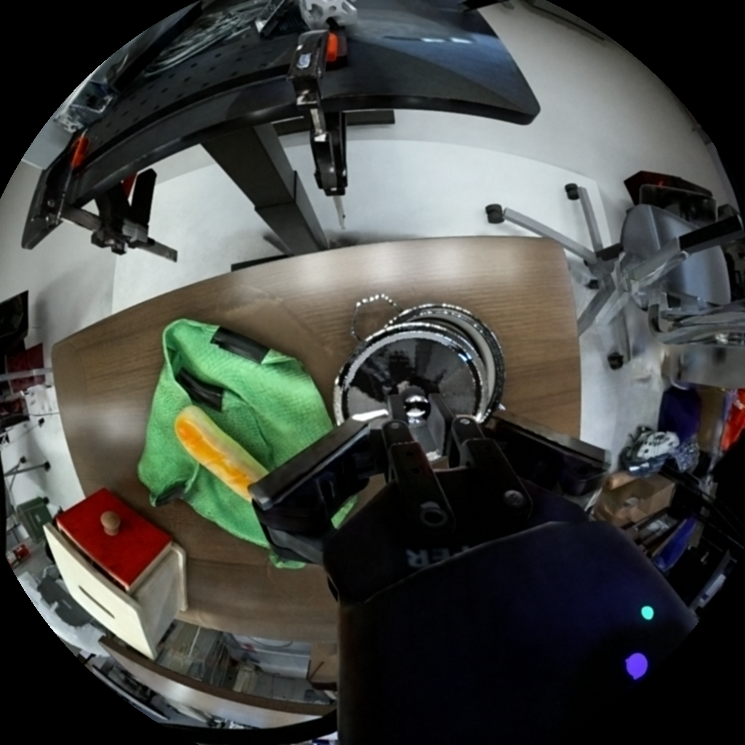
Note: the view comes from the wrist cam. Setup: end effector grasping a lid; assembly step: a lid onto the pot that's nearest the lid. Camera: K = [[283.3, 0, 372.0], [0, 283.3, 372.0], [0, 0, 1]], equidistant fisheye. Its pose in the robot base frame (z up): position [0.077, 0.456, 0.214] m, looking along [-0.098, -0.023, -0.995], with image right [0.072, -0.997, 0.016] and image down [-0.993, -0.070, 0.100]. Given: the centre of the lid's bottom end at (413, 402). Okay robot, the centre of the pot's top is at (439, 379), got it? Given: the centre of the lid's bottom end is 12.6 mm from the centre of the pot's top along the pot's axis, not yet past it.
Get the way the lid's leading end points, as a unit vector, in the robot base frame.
[0.20, 0.02, -0.98]
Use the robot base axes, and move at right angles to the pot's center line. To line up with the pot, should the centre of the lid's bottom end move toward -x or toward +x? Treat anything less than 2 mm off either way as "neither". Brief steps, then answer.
Move to the right ≈ 19.2 mm, along [0.07, -1.00, 0.00]
Move toward the bottom of the picture ≈ -12.5 mm, along [-1.00, -0.07, 0.00]
x: 19.2 × 0.07 + -12.5 × -1.0 = 13.8 mm
So: +x
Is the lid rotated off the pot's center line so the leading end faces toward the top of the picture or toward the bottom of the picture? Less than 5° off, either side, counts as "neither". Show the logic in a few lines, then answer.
Leading end at (413, 402)
10 mm back along its center line: (416, 409)
If it were straight, that would be at (416, 405)
The difference has a component of 3.4 px toward the bottom of the picture
At about 1.67 px/mm, that's 3.4 / 1.67 = 2.0 mm
Its back end leans asin(2.0 / 10) = 12° that way, so its leading end points toward the top of the picture
So: up
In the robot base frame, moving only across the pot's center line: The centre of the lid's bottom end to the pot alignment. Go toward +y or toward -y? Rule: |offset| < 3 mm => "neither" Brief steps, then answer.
Move to the right ≈ 19.2 mm, along [0.07, -1.00, 0.00]
Move toward the bottom of the picture ≈ -12.5 mm, along [-1.00, -0.07, 0.00]
y: 19.2 × -1.0 + -12.5 × -0.07 = -18.3 mm
So: -y
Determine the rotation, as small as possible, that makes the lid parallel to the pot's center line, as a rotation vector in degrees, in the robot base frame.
[-1, 12, 0]
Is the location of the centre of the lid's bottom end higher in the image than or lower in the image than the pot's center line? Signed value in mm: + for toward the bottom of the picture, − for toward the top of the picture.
+12.5
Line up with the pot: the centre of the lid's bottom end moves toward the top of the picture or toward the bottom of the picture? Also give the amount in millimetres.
12.5 mm up
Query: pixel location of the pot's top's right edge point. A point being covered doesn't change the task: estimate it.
(506, 378)
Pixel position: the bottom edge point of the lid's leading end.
(408, 466)
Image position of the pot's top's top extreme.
(439, 303)
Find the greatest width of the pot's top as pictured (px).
147
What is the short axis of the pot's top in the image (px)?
140
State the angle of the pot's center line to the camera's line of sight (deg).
16
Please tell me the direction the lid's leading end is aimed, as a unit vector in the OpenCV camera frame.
[-0.02, -0.30, 0.95]
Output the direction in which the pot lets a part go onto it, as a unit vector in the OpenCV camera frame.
[-0.02, -0.10, 0.99]
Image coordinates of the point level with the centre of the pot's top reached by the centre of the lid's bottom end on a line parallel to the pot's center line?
(410, 398)
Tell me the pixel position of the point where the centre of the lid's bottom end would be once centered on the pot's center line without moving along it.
(444, 381)
